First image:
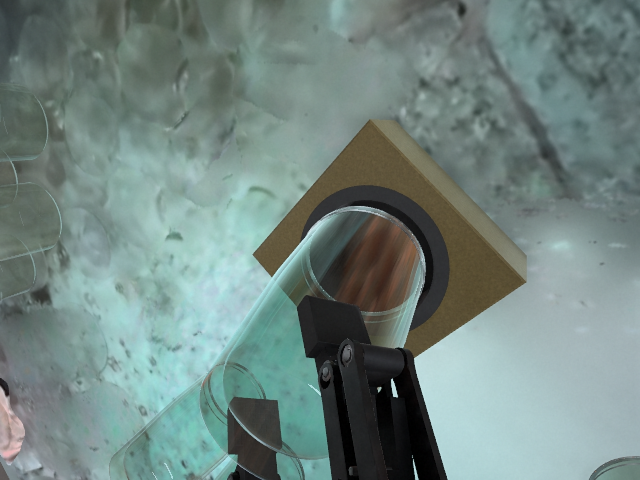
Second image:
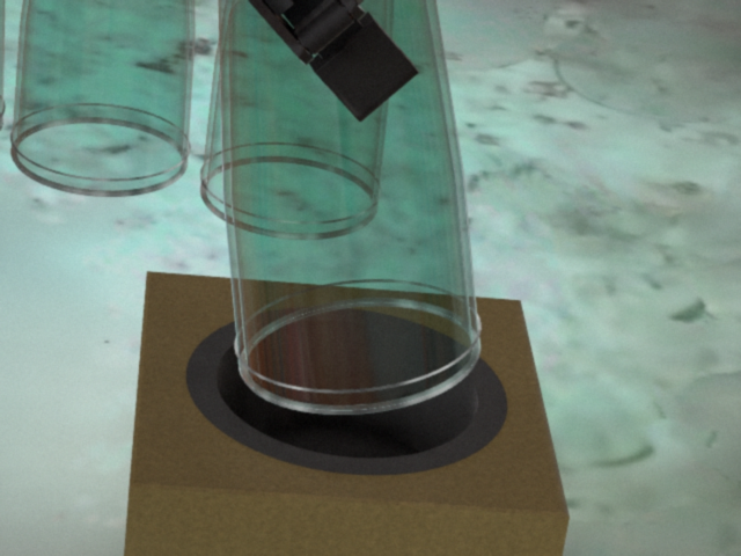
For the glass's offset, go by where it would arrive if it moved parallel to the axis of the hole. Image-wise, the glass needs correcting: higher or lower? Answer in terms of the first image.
Lower

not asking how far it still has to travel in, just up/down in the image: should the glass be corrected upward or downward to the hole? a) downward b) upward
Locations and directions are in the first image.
a

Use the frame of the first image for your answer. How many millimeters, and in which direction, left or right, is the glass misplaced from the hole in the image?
1.0 mm, right

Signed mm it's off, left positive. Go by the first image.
-1.0 mm

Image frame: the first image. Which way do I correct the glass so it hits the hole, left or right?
left

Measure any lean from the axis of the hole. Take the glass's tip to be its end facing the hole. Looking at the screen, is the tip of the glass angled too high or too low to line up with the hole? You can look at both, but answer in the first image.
Too high

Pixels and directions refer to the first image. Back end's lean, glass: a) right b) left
a

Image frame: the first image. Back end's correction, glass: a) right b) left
b
